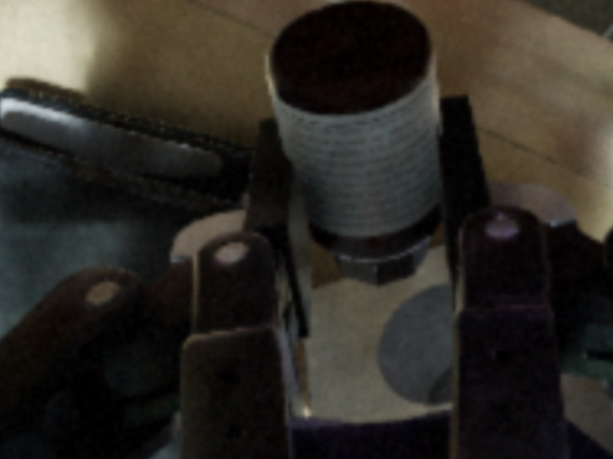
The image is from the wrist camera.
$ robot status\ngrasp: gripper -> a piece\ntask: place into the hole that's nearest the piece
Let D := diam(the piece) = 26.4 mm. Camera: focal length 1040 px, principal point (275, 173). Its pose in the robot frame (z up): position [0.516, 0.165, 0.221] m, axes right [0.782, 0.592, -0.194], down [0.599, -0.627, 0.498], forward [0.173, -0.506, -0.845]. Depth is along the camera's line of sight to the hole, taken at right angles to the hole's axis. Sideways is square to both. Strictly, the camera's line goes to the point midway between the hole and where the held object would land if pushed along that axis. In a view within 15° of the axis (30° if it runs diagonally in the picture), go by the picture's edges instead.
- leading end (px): (380, 249)
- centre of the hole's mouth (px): (442, 341)
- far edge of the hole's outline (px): (411, 296)
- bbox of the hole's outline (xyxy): [377, 282, 511, 405]
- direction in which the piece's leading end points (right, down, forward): [0.18, 0.73, 0.66]
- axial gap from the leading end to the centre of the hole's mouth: 33 mm
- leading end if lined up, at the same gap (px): (381, 251)
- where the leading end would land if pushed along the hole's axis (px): (442, 339)
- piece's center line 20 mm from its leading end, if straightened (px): (335, 184)

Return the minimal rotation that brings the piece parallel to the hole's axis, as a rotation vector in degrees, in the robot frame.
[7, 2, 15]

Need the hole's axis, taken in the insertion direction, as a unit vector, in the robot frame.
[0.83, -0.44, -0.33]

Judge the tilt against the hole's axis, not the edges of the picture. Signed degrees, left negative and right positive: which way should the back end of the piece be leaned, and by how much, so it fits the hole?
-17°

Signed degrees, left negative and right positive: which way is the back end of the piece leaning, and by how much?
+17°

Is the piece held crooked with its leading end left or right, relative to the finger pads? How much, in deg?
1° right
